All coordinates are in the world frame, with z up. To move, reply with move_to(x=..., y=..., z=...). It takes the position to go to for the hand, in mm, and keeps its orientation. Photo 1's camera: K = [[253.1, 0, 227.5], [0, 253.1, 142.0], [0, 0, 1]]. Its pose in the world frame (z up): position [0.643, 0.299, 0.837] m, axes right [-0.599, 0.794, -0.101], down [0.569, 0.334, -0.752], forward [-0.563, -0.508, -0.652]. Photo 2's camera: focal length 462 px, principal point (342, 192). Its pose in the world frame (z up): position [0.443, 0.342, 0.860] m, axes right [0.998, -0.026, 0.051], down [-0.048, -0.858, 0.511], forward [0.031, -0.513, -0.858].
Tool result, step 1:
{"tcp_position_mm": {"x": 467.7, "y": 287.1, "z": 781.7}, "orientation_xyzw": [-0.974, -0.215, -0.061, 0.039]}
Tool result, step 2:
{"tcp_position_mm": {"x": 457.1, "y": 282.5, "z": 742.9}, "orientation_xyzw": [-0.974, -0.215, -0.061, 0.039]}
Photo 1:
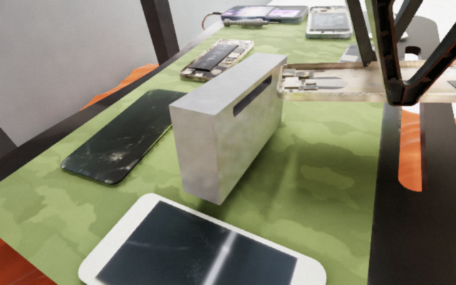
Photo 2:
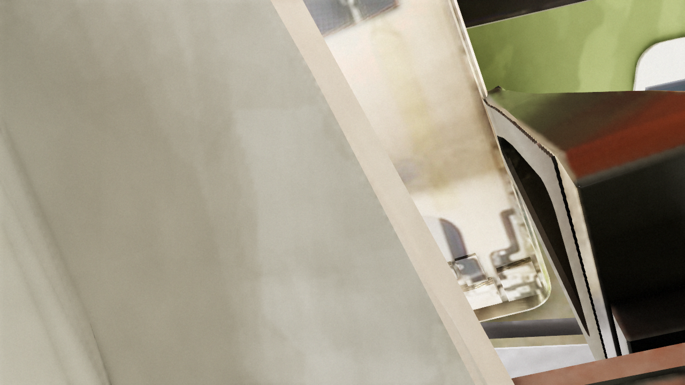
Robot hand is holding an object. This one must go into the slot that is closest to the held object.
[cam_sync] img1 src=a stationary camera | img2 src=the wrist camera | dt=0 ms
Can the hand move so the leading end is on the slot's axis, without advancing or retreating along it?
move_to(x=484.3, y=287.0, z=746.0)
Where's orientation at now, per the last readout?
[-0.974, -0.215, -0.061, 0.039]
